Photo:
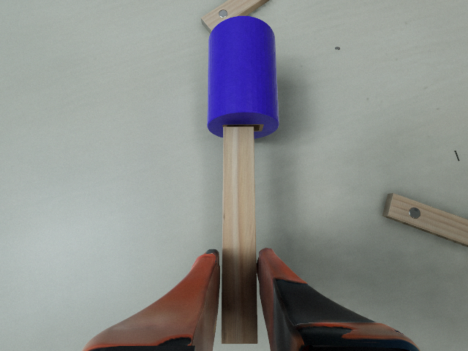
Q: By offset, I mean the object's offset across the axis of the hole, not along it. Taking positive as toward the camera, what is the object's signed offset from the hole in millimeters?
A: +6.4 mm
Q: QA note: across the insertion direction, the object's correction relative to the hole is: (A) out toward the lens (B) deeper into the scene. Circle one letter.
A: B
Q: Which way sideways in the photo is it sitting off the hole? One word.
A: left
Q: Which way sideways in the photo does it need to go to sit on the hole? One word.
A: right
